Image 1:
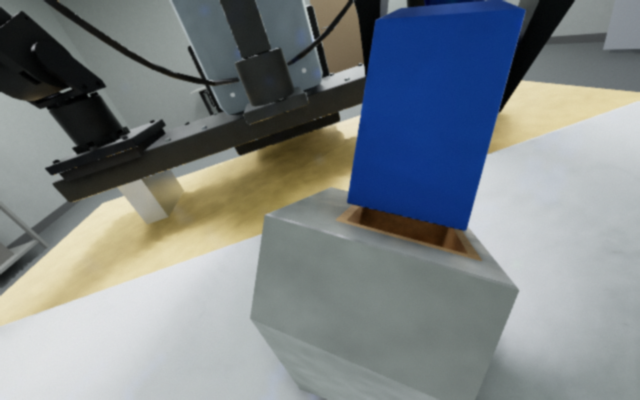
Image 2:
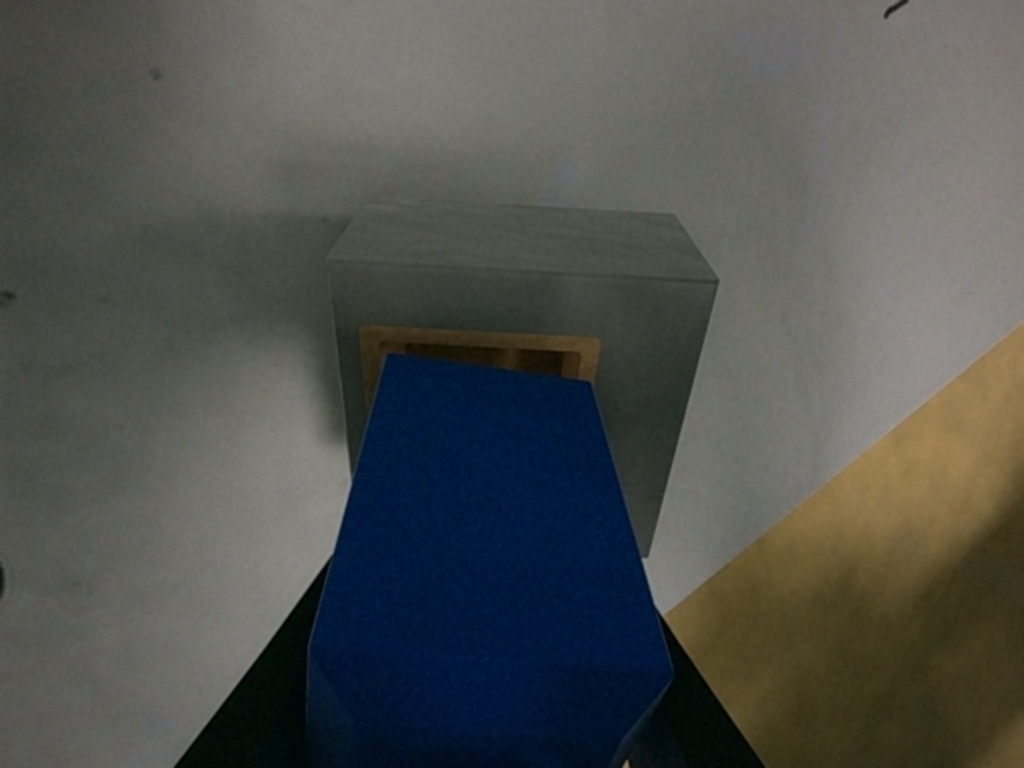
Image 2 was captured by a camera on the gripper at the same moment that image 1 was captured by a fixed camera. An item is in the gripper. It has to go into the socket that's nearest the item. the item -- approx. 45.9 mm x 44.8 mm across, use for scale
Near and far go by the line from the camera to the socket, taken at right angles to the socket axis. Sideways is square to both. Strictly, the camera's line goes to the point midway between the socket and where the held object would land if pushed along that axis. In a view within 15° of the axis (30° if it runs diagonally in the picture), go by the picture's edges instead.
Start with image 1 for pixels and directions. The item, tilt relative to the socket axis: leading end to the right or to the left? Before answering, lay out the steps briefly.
Leading end at (409, 206)
50 mm back along its center line: (433, 92)
If it were straight, that would be at (439, 93)
The difference has a component of 6.7 px to the left
At about 2.53 px/mm, that's 6.7 / 2.53 = 2.6 mm
Its rear end leans asin(2.6 / 50) = 3° that way, so its leading end points to the right
So: right
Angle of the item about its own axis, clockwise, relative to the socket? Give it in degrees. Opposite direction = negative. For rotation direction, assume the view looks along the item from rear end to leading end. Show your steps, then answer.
Across its leading end, its midline runs from (361, 196) to (464, 218)
Matched to the socket, that would run from (360, 197) to (463, 216)
So it's rolled about 8° clockwise
So: +8
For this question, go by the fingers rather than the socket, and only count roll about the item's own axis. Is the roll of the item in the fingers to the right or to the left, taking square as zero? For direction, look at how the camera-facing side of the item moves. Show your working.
Across its leading end, its midline runs from (361, 196) to (464, 218)
Square in the fingers, that would run from (360, 197) to (463, 216)
So it's rolled about 9° to the left
So: left
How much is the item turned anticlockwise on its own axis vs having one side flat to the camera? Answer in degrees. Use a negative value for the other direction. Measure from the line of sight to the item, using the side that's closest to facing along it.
-6
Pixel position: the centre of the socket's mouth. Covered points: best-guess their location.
(404, 222)
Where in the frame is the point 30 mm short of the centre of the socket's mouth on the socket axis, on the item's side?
(421, 159)
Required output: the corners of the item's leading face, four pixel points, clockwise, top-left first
(345, 203), (373, 191), (462, 209), (466, 231)
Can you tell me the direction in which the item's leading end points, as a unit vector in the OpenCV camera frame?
[-0.13, 0.97, 0.22]
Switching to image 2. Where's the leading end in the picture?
(475, 446)
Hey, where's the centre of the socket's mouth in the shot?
(477, 426)
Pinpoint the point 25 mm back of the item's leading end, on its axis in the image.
(474, 522)
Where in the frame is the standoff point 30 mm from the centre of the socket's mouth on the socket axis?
(469, 513)
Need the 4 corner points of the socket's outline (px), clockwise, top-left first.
(377, 341), (581, 351), (562, 498), (388, 490)
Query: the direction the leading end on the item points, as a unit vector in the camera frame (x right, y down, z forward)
[-0.04, -0.54, 0.84]
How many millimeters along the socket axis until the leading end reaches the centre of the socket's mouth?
7.9 mm
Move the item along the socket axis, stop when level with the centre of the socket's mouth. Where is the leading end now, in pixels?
(477, 426)
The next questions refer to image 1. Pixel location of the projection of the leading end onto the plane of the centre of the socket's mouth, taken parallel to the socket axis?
(404, 222)
